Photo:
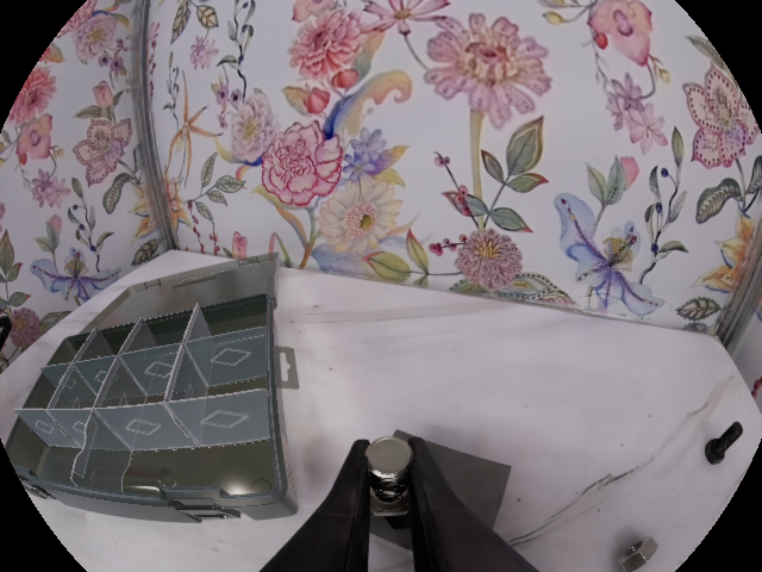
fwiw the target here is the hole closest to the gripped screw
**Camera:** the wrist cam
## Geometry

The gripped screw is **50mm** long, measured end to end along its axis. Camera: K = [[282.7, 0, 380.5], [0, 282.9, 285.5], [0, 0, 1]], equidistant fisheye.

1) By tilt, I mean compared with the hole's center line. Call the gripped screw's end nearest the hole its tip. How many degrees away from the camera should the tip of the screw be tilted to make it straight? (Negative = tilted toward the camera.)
-4°
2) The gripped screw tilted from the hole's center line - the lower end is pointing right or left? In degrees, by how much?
left, 1°
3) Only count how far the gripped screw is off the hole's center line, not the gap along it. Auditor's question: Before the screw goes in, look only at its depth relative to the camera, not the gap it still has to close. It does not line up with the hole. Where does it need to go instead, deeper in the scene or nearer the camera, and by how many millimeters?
Nearer the camera, 2 mm
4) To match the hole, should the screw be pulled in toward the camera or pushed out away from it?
Pulled in
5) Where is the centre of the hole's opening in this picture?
[408, 503]
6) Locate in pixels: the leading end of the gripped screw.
[389, 492]
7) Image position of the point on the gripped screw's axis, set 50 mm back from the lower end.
[389, 455]
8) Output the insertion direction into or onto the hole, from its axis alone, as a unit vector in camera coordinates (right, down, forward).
[0.04, 0.86, 0.50]
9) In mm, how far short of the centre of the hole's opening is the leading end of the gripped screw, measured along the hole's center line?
10 mm
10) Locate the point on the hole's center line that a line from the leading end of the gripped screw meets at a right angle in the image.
[408, 497]
